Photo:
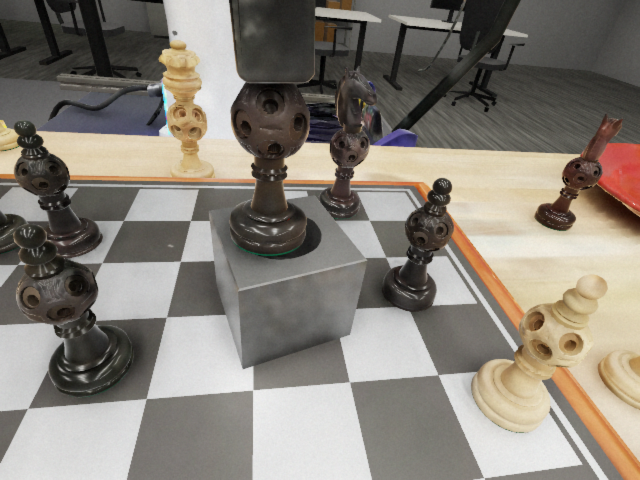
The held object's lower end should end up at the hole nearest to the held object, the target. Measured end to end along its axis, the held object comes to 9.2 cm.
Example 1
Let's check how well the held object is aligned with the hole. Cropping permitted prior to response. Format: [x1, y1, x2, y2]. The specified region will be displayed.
[80, 50, 360, 330]
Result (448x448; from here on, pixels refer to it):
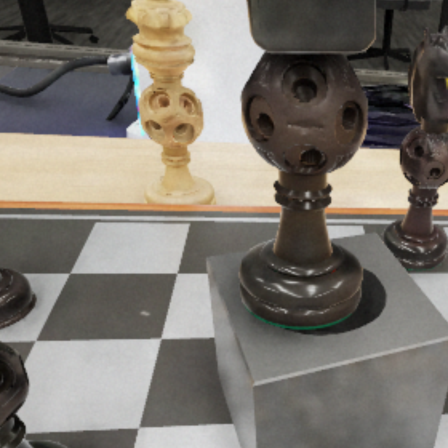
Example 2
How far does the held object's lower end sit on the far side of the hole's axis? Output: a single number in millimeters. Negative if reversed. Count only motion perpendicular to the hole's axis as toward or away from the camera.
-4.1
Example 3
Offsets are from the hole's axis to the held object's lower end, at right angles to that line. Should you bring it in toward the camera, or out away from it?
Out away from it
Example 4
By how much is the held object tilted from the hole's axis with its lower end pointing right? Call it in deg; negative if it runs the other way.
-1
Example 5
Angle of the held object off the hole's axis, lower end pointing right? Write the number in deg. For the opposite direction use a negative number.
-1
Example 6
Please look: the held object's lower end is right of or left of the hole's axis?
left
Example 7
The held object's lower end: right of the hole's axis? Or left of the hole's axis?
left
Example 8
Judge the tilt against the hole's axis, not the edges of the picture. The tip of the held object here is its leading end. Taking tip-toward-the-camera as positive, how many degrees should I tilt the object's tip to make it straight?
-6 degrees
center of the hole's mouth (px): [320, 292]
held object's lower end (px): [300, 298]
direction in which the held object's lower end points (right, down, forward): [-0.11, 0.85, 0.52]
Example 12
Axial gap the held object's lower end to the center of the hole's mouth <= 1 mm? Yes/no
yes
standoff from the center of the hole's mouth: 0.9 mm
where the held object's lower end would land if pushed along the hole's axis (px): [300, 301]
